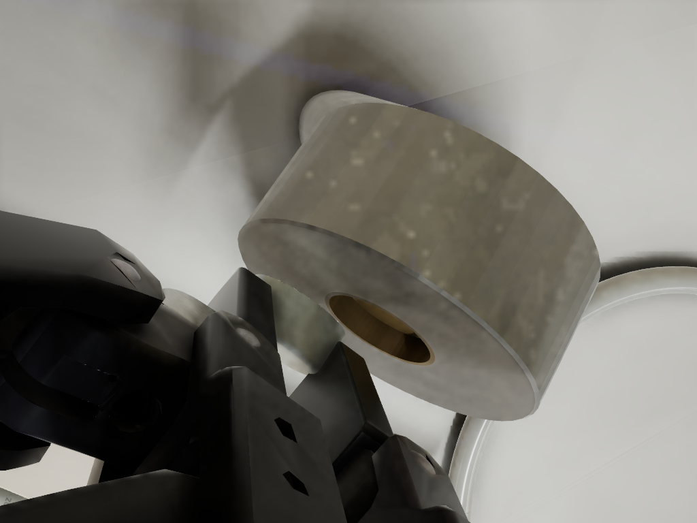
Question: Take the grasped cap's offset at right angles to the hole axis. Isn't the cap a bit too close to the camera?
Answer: Yes
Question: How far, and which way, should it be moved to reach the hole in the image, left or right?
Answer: 16 mm right
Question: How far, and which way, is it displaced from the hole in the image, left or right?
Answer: 16 mm left
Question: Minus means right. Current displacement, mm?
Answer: 16 mm
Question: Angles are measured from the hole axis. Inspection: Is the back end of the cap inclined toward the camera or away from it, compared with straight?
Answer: The back end is inclined 3° away from the camera.
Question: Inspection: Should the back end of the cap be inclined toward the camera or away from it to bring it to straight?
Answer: The back end should be inclined 3° toward the camera.
